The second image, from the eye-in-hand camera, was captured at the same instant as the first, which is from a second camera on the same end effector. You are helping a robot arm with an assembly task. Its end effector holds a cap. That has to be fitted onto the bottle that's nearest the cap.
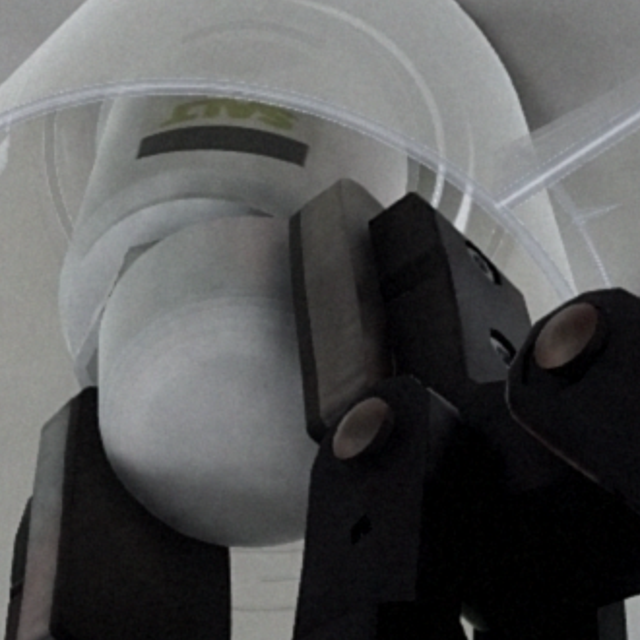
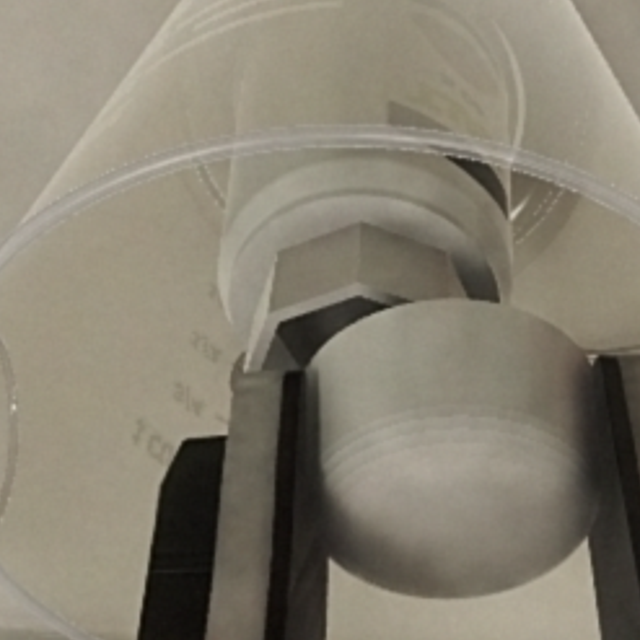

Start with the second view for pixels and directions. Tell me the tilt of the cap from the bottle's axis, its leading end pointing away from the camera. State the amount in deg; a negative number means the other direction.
-4
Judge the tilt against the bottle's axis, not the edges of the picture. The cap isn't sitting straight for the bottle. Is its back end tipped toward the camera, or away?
Away
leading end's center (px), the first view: (255, 357)
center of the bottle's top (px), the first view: (194, 380)
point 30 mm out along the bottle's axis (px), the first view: (150, 536)
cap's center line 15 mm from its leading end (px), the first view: (246, 436)
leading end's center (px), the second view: (447, 413)
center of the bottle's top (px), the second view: (362, 381)
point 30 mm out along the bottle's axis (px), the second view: (351, 611)
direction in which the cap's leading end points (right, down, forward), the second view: [-0.04, -0.77, 0.64]
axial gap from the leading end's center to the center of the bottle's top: 5 mm
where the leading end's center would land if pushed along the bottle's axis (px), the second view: (446, 381)
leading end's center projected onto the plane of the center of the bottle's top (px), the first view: (260, 334)
